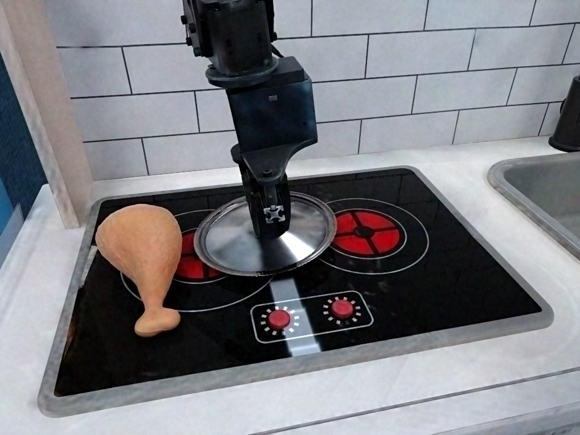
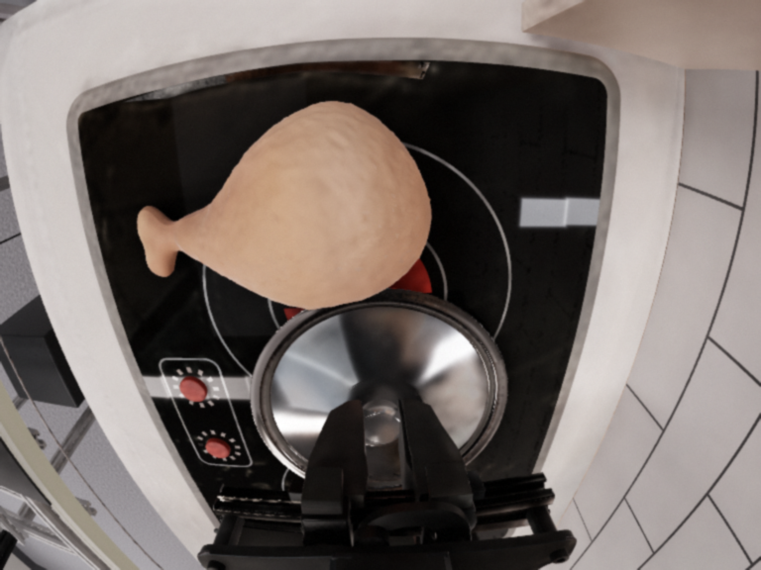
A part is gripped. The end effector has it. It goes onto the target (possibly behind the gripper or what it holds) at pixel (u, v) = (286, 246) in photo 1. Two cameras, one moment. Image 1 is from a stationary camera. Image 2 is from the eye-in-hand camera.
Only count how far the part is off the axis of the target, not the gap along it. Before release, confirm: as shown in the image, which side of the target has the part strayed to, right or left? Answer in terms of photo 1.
Left
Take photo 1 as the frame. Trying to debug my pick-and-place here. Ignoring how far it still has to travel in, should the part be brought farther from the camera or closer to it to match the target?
Closer
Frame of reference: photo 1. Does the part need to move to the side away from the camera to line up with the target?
No
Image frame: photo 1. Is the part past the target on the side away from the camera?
Yes
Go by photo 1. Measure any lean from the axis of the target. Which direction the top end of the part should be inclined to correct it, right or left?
It should be inclined to the right.
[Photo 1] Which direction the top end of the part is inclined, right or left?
It is inclined to the left.
